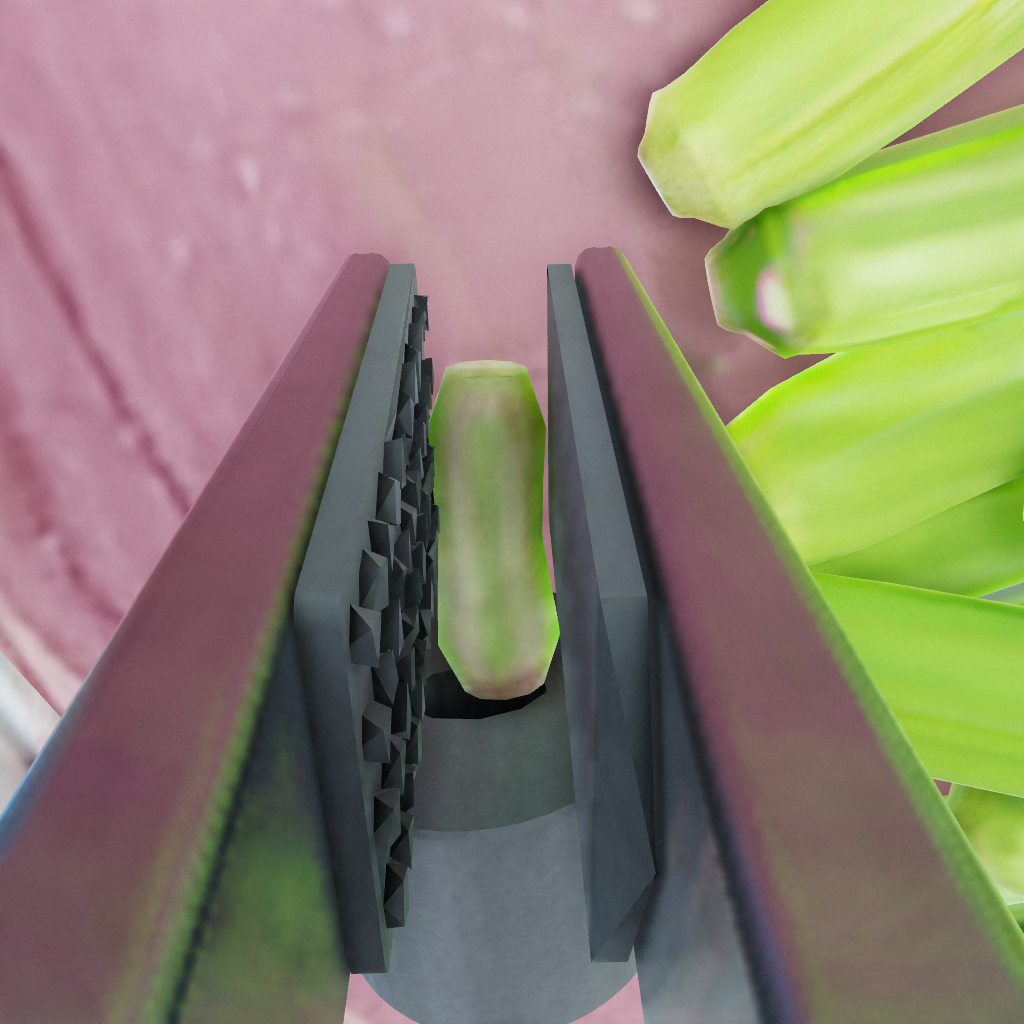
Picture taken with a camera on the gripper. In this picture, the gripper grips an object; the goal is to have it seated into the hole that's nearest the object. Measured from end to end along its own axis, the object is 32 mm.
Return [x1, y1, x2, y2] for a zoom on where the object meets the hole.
[250, 280, 740, 770]
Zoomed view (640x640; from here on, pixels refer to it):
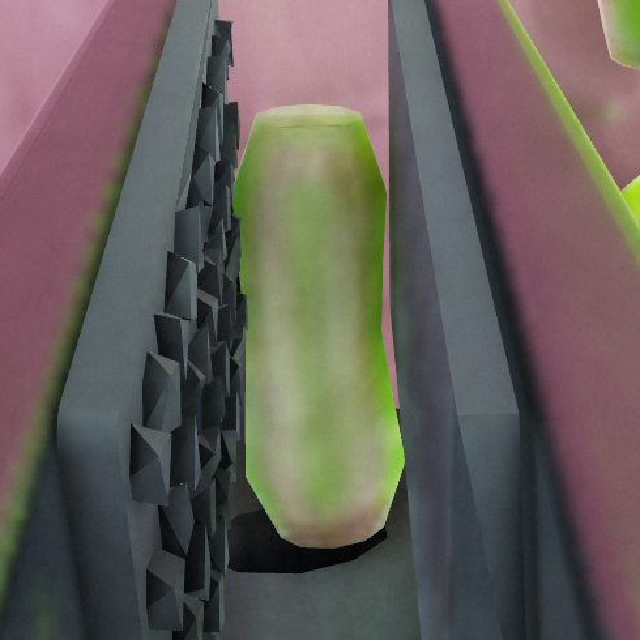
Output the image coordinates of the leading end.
(331,525)
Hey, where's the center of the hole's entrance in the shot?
(295,536)
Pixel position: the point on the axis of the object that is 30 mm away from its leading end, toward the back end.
(290,141)
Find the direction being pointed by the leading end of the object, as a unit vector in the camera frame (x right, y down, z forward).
[0.09, 0.91, 0.42]
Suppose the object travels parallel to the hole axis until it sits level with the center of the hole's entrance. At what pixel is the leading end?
(333,536)
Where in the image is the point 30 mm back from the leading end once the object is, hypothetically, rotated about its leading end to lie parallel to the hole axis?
(286,159)
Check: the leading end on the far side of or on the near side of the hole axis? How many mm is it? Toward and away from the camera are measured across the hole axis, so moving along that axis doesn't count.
near side, 1 mm
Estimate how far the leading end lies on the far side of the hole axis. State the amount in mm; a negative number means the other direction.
-1
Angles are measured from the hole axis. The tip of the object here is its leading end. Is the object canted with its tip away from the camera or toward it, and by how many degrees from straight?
Tip toward the camera, 6.1°
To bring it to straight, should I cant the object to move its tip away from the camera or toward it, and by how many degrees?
Tip away from the camera, 6.1°
